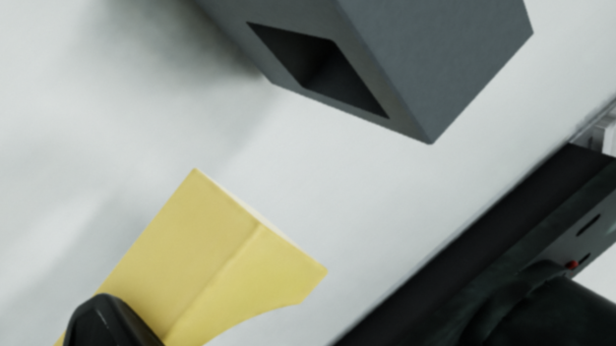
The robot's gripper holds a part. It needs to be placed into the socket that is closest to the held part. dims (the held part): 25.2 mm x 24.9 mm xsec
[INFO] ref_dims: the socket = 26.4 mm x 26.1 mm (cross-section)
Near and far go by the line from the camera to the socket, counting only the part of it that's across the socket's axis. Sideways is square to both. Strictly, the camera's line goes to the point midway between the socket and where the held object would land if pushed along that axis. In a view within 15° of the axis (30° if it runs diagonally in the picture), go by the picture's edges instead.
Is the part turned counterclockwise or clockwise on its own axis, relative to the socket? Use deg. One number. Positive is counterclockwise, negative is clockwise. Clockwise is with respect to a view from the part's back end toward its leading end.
0.7
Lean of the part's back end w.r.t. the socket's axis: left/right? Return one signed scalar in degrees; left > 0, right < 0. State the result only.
-0.5
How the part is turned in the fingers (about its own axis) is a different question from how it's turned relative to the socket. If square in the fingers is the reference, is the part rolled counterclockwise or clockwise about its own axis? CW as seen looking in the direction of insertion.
clockwise
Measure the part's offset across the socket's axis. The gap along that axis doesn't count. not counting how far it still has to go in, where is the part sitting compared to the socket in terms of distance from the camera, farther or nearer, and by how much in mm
nearer, 4 mm
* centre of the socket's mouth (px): (314, 68)
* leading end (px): (259, 216)
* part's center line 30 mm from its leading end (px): (172, 319)
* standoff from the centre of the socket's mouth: 32 mm
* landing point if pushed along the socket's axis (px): (363, 94)
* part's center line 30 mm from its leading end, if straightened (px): (170, 319)
